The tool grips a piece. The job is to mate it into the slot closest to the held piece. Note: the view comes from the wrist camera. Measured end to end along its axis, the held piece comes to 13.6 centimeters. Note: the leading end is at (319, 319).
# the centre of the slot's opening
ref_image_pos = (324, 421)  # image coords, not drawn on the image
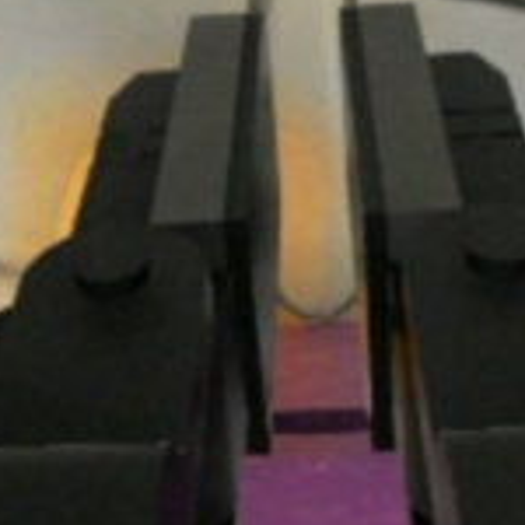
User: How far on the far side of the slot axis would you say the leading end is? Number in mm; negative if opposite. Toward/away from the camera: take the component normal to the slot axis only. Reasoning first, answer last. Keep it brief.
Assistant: Leading end at (319, 319), slot at (324, 421)
Gap along the axis ≈ 14.2 mm
Pushed straight in, it lands at (326, 442)
Its miss has a component of 21.0 px towards the camera
Scale that way ≈ 4.02 px/mm
Offset = 21.0 / 4.02 = 5.2 mm
=> -5.2
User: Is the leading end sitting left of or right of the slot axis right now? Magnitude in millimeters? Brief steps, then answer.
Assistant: Leading end at (319, 319), slot at (324, 421)
Gap along the axis ≈ 14.2 mm
Pushed straight in, it lands at (326, 442)
Its miss has a component of 0.6 px right
Scale that way ≈ 9.11 px/mm
Offset = 0.6 / 9.11 = 0.1 mm
=> 0.1 mm right
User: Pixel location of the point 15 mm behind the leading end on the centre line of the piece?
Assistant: (312, 183)
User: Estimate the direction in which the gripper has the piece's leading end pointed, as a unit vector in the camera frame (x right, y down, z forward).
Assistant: [0.07, 0.92, 0.40]
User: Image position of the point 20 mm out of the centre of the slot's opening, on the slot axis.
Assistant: (315, 251)
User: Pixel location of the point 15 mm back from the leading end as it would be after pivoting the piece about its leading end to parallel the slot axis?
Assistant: (312, 180)
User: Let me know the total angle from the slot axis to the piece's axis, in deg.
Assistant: 5
